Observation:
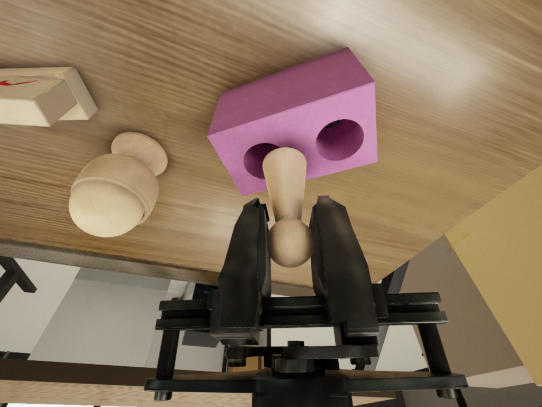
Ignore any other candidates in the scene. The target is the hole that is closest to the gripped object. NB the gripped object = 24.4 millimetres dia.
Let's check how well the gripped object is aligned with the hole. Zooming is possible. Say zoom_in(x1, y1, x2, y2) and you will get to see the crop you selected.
zoom_in(200, 110, 420, 330)
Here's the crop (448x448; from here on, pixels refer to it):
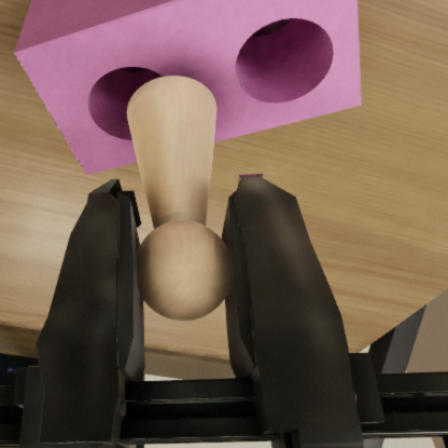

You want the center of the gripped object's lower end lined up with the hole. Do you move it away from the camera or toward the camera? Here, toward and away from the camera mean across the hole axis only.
away

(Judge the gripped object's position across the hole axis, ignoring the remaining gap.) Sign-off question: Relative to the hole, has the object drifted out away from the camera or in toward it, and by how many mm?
In toward the camera, 1.0 mm

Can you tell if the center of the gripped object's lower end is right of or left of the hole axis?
right

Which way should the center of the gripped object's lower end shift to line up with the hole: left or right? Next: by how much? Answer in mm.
10.6 mm left

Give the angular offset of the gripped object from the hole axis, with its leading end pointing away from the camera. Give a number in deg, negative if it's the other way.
-3

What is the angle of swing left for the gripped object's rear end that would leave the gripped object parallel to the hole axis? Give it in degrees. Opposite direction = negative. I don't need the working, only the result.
0

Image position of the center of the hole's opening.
(133, 105)

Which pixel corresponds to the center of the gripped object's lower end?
(171, 112)

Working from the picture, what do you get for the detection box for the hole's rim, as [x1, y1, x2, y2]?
[88, 66, 178, 140]

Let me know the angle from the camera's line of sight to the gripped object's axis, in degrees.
40

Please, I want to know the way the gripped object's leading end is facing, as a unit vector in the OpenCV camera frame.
[-0.01, -0.75, 0.66]

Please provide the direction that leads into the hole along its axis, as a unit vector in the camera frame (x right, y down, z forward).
[0.00, -0.72, 0.69]

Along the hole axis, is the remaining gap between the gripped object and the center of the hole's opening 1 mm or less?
no

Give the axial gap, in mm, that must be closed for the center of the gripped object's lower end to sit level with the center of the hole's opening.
4.7 mm

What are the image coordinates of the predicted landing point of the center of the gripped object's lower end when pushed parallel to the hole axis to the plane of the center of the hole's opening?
(171, 101)
